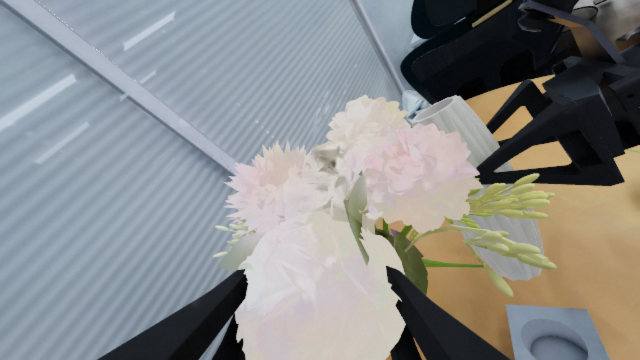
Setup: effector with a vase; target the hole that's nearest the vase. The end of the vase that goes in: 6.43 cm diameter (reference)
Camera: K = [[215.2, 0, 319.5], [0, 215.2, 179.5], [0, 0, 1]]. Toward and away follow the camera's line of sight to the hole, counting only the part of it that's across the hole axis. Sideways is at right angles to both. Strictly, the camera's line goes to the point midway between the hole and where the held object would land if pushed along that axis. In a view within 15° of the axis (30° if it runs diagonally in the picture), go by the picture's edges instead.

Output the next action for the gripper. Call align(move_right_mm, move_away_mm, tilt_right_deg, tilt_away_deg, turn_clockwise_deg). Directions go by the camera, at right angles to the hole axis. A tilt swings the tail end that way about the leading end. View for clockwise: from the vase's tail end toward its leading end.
align(-6.6, 3.1, 0, 0, 0)
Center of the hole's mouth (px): (551, 341)
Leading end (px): (515, 263)
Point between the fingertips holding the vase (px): (472, 163)
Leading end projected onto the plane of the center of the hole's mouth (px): (559, 344)
